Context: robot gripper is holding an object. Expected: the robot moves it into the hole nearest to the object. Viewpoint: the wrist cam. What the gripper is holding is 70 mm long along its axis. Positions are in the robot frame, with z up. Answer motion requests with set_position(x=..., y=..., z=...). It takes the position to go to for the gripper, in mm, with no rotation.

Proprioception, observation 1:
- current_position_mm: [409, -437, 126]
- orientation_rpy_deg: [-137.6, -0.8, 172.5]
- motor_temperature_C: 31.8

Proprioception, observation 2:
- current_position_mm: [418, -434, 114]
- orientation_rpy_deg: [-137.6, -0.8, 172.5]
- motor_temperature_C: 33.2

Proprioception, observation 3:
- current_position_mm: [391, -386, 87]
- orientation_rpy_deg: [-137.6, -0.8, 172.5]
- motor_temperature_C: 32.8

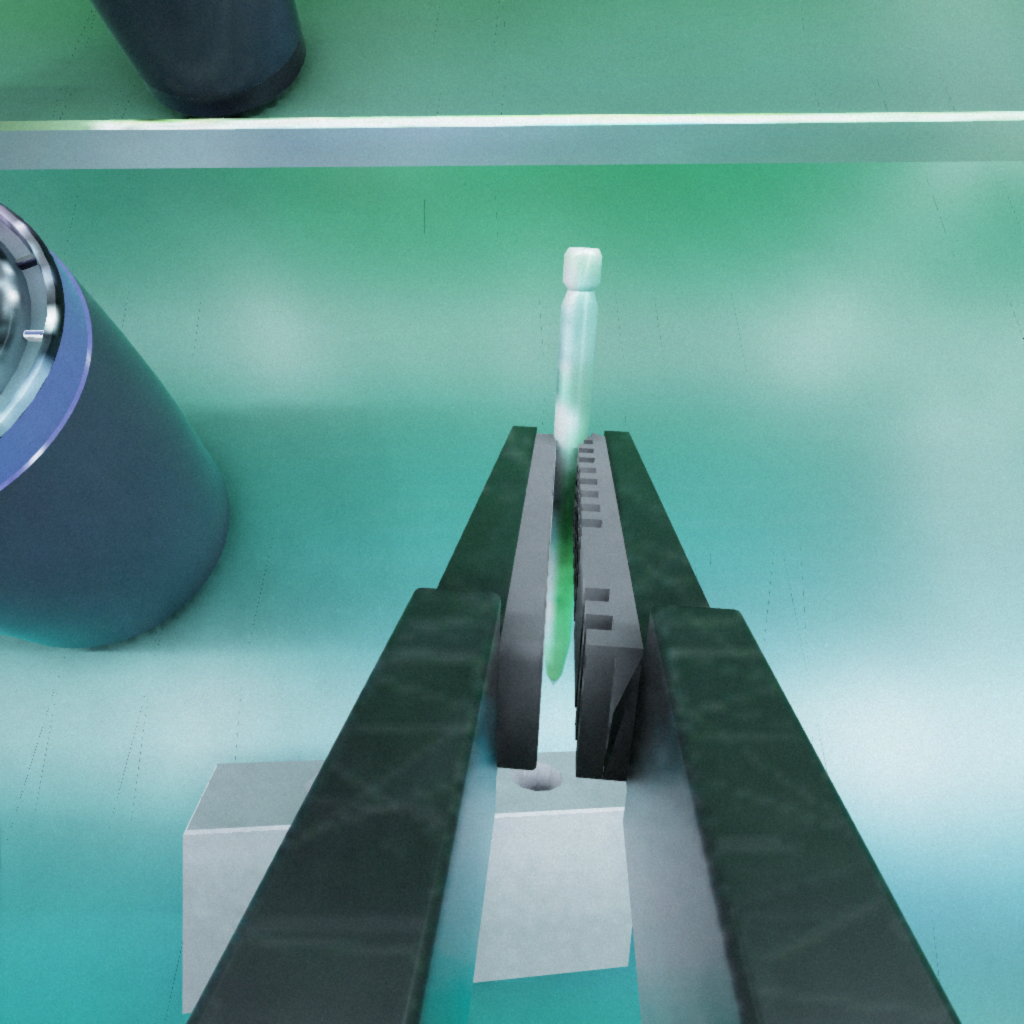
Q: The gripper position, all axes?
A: [391, -386, 87]
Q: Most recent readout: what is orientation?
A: [-137.6, -0.8, 172.5]
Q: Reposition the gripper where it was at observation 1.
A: set_position(x=409, y=-437, z=126)
